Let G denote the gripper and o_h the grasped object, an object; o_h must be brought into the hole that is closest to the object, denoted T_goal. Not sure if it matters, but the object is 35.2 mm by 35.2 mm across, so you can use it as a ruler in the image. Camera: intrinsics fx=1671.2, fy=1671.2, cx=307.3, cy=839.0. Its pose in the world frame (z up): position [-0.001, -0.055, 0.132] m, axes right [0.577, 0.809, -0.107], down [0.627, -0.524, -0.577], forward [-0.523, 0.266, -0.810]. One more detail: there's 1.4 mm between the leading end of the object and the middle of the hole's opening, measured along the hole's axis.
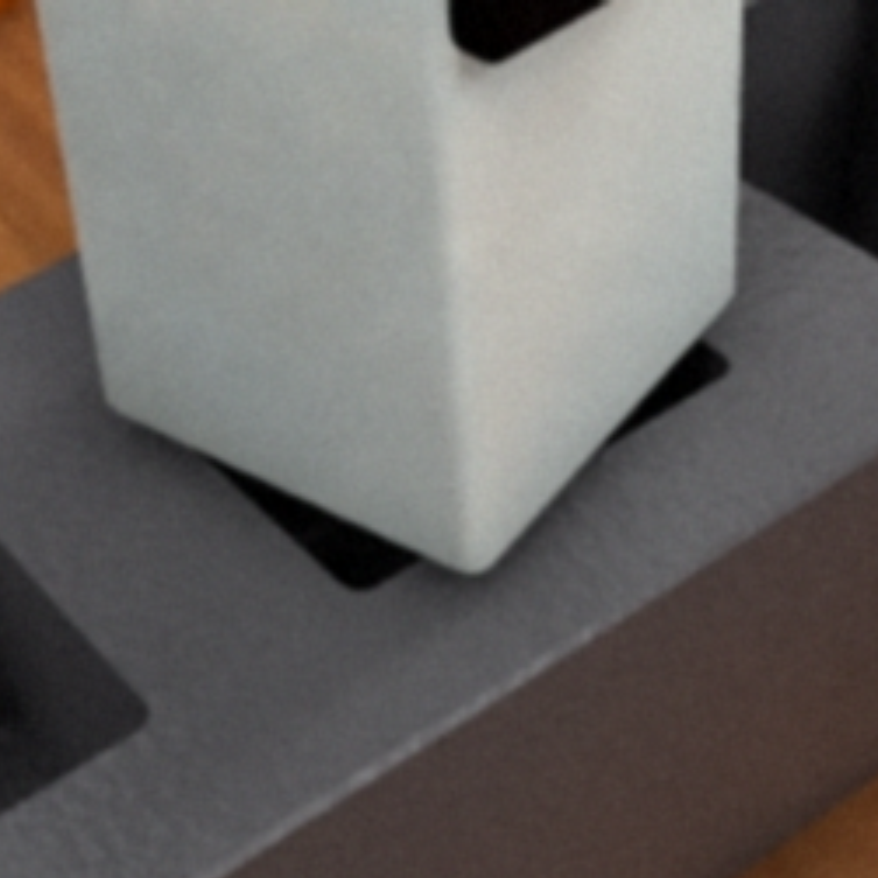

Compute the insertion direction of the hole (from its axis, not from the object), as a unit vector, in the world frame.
[0.00, 0.00, -1.00]
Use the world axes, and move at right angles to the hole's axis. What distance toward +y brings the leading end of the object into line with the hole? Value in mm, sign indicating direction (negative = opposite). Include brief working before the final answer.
Move to the right ≈ -1.1 mm, along [0.57, 0.82, 0.00]
Move further from the camera ≈ 1.4 mm, along [-0.82, 0.57, 0.00]
y: -1.1 × 0.82 + 1.4 × 0.57 = -0.1 mm
Answer: -0.1
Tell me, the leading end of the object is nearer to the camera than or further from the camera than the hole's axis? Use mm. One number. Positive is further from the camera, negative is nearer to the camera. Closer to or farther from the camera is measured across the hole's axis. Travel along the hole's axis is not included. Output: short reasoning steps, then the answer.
Bottom at (419, 354), hole at (404, 359)
Gap along the axis ≈ 1.4 mm
Pushed straight in, it lands at (420, 369)
Its miss has a component of 11.6 px nearer to the camera
Scale that way ≈ 8.39 px/mm
Offset = 11.6 / 8.39 = 1.4 mm
Answer: -1.4
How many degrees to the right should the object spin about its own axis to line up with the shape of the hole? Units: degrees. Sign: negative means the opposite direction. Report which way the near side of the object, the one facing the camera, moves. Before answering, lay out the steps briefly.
Across its bottom, its midline runs from (241, 282) to (617, 434)
Matched to the hole, that would run from (287, 250) to (570, 473)
So it's rolled about 17° to the right
Answer: -17
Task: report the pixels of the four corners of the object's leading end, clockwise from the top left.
(99, 410), (370, 167), (741, 297), (479, 589)
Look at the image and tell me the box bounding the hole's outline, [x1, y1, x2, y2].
[91, 166, 741, 599]
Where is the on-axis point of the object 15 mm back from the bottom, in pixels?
(406, 180)
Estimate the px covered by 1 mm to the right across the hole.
12.9
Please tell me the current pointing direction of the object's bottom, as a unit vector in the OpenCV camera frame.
[0.11, 0.56, 0.82]
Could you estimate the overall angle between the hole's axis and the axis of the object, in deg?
1°
